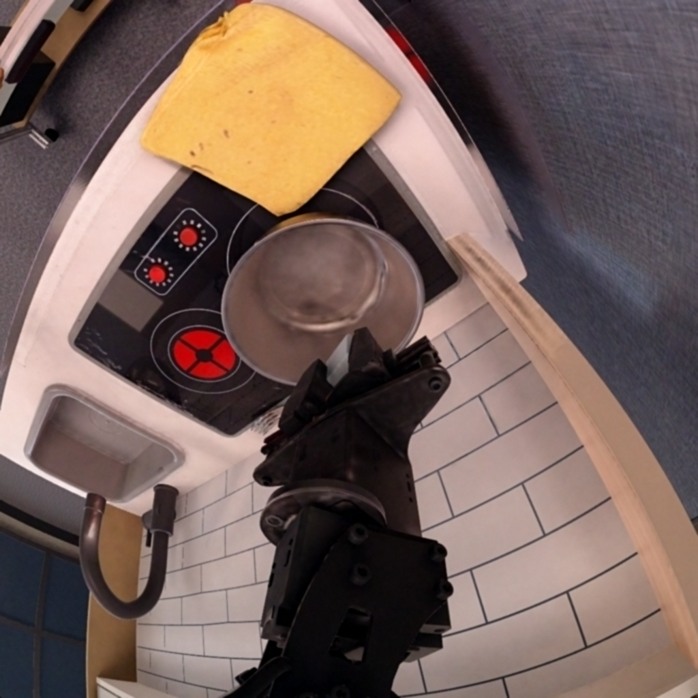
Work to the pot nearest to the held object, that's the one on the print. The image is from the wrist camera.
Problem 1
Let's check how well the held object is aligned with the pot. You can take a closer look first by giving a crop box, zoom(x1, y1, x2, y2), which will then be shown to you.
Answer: zoom(170, 80, 570, 480)
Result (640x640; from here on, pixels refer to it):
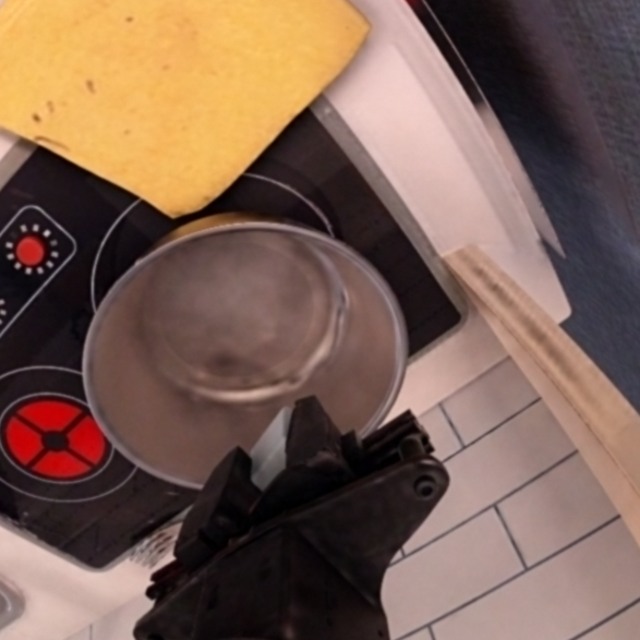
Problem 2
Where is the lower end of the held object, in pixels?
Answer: (294, 443)
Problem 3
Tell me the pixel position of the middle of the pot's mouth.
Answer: (249, 380)
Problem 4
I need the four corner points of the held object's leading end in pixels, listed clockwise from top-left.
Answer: (284, 403), (339, 436), (302, 481), (249, 450)
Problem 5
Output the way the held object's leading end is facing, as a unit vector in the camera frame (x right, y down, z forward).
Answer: [0.01, -0.48, 0.88]
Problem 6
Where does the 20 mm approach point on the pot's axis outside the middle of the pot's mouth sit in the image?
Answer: (256, 415)
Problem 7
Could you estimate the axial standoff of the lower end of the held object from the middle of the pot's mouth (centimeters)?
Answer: 0.97
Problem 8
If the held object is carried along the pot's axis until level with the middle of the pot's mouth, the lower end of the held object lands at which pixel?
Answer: (289, 427)
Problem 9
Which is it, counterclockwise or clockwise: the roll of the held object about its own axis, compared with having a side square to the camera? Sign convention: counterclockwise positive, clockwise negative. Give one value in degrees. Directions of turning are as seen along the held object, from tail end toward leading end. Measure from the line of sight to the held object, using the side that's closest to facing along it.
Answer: -35
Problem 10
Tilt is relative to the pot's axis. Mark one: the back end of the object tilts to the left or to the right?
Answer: left
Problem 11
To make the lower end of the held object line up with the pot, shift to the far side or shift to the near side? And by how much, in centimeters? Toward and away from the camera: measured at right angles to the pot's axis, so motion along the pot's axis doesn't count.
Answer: 2.63 cm to the near side
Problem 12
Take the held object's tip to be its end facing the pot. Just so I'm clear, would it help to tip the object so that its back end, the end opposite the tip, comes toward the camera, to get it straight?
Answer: No
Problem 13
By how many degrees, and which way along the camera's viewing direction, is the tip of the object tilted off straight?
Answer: 15° away from the camera
